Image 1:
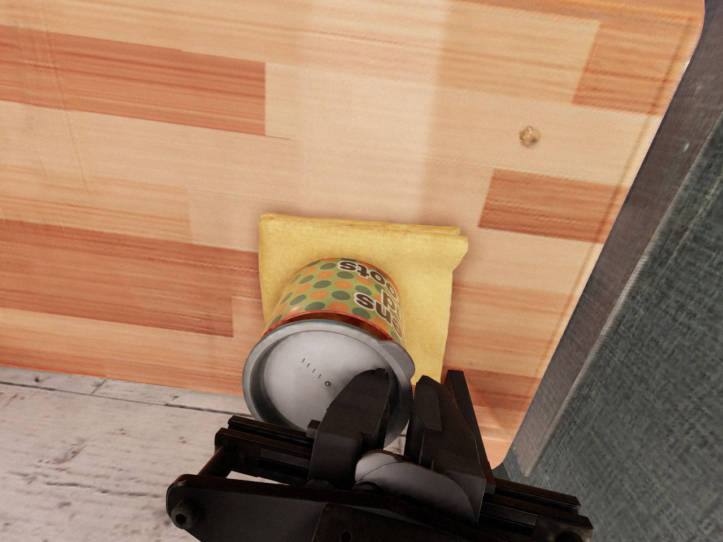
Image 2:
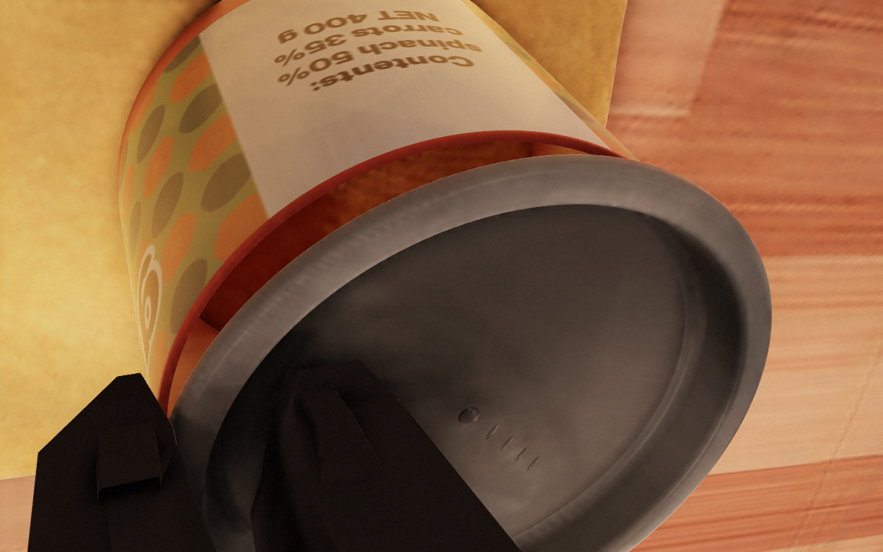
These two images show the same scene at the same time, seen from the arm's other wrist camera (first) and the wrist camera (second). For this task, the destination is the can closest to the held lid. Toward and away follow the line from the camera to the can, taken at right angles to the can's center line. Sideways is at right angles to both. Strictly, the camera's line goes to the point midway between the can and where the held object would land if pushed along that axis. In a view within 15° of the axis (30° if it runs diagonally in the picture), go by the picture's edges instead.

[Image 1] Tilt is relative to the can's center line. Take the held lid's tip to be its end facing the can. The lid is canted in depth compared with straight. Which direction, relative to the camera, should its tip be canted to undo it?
Toward the camera
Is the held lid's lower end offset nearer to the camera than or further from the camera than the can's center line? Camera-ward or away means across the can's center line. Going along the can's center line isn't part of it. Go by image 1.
Further
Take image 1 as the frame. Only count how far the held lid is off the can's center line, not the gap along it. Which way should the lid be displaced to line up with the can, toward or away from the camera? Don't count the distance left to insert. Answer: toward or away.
toward
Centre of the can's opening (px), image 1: (329, 376)
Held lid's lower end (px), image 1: (328, 385)
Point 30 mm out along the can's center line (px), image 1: (317, 441)
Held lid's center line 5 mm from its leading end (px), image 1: (326, 394)
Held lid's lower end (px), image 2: (466, 404)
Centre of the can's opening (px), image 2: (455, 397)
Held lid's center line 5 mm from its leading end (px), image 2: (485, 437)
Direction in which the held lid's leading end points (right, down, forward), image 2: [-0.37, -0.58, 0.72]
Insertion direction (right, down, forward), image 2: [-0.32, -0.54, 0.78]
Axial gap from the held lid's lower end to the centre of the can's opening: 3 mm
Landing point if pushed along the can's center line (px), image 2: (456, 385)
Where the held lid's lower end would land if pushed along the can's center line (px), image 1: (329, 379)
